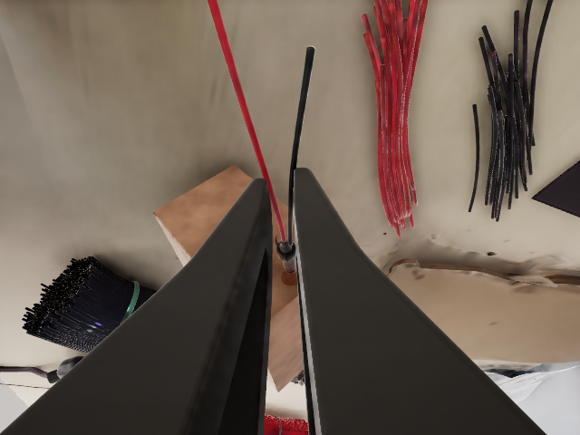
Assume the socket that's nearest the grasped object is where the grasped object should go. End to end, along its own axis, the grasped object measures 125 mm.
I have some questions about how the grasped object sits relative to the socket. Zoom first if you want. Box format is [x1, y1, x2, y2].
[240, 210, 340, 310]
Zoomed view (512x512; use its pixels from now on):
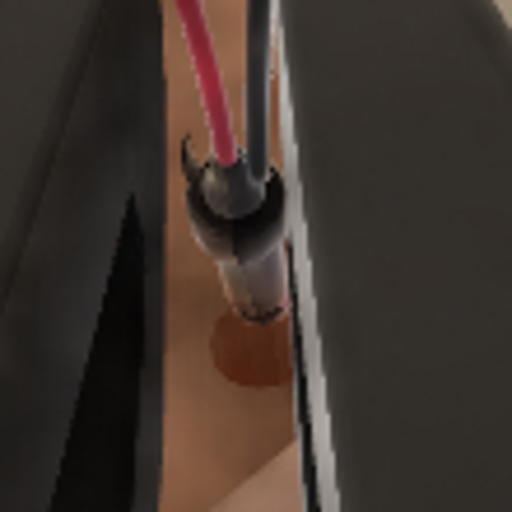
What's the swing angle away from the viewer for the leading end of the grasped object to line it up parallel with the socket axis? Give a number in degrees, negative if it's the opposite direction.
-9.9
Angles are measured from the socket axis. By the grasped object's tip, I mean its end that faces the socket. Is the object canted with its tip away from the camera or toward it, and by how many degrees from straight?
Tip away from the camera, 9.9°
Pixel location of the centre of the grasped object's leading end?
(262, 302)
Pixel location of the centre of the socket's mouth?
(268, 341)
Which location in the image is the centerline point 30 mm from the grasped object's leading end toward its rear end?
(204, 39)
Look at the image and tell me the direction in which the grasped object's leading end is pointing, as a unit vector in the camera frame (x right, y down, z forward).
[0.09, 0.53, 0.84]
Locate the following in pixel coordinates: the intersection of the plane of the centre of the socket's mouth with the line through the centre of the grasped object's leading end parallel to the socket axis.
(266, 328)
